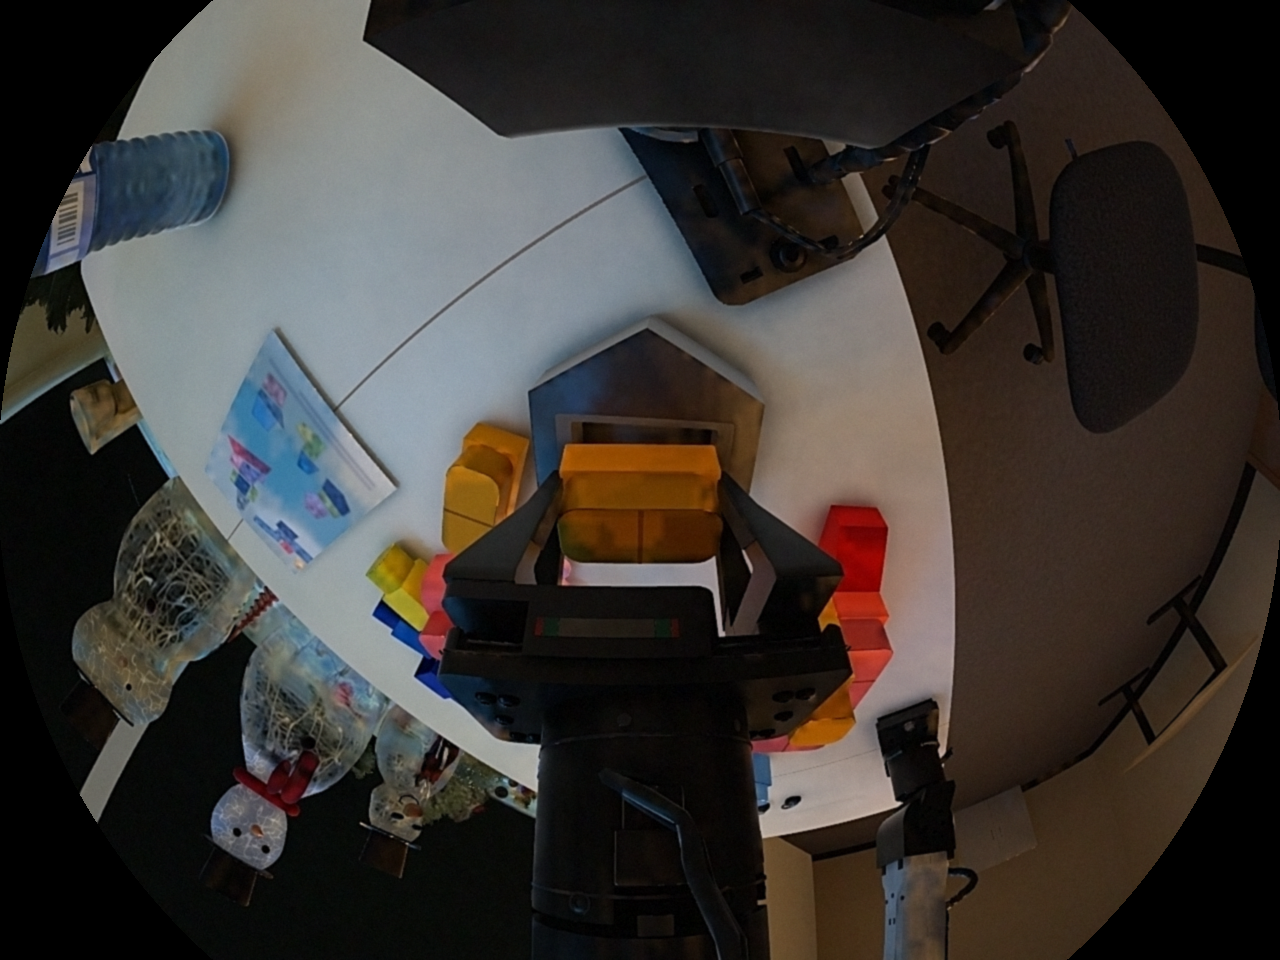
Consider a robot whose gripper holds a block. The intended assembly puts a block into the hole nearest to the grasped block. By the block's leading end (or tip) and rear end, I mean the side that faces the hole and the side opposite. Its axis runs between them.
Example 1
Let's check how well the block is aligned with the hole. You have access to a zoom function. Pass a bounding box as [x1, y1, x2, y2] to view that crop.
[540, 350, 780, 590]
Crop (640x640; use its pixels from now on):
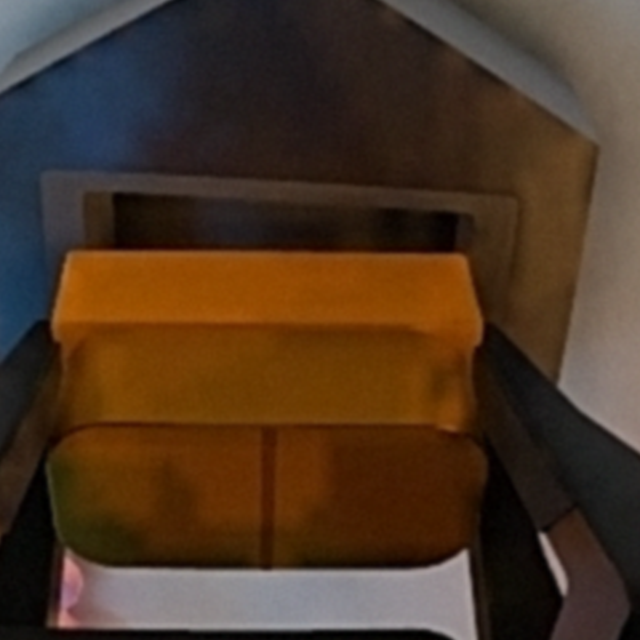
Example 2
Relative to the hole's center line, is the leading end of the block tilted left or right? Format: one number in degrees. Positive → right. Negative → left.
-6
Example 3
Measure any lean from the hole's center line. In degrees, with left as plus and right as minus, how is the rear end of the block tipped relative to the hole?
-6°
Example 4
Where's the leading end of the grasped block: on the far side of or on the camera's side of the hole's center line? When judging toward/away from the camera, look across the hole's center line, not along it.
Far side
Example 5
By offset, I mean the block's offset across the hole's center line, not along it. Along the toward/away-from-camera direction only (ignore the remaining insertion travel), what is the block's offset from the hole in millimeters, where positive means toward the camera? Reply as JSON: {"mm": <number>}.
{"mm": -4}
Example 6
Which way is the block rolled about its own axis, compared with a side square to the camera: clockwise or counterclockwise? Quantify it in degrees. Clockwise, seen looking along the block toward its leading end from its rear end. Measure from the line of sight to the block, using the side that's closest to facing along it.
1° clockwise
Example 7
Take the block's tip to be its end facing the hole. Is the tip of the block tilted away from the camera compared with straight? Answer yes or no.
no
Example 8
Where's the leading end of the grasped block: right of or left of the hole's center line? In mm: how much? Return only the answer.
0 mm
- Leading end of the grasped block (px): (265, 330)
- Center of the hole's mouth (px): (273, 287)
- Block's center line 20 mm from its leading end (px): (266, 410)
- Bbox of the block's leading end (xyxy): [66, 249, 466, 404]
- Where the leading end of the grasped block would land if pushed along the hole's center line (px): (269, 307)
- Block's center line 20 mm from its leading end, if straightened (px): (254, 400)
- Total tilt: 7°
